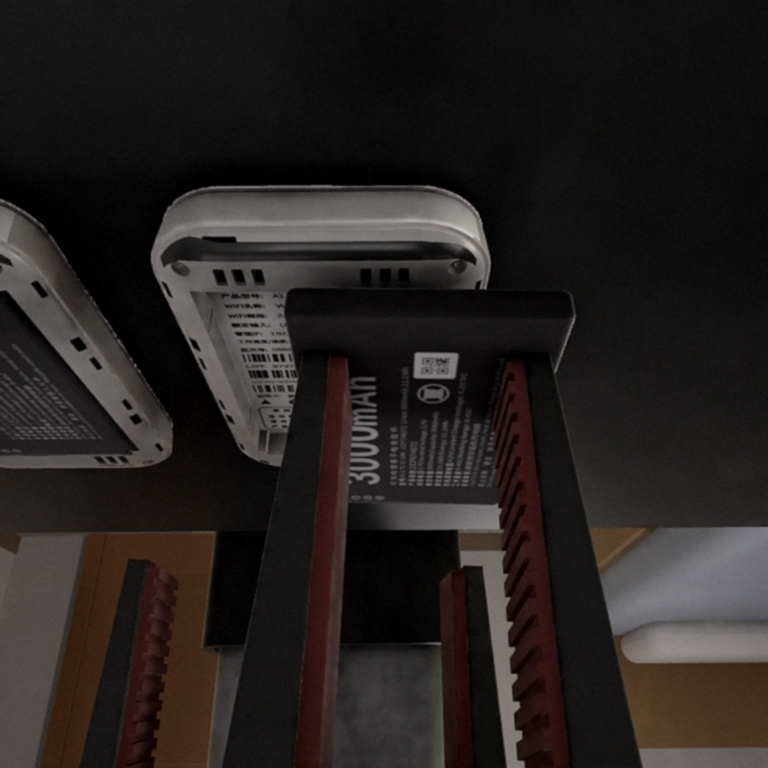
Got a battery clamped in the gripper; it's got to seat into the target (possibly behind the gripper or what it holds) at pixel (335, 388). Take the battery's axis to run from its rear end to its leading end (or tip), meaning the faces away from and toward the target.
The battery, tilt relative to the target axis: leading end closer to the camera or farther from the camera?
Farther

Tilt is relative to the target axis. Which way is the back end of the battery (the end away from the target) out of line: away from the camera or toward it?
Toward it

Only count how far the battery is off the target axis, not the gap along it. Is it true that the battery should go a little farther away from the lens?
Yes

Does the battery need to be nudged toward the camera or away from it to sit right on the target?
Away from it

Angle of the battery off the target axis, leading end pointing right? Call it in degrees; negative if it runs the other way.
2

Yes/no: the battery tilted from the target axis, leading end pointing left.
No
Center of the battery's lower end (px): [420, 405]
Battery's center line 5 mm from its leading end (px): [420, 425]
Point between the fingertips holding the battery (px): [424, 398]
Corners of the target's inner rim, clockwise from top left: [186, 288], [456, 286], [430, 452], [257, 453]
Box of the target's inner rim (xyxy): [186, 286, 456, 453]
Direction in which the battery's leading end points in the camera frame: [0.02, -0.83, 0.56]
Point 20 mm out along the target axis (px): [333, 466]
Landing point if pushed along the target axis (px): [418, 366]
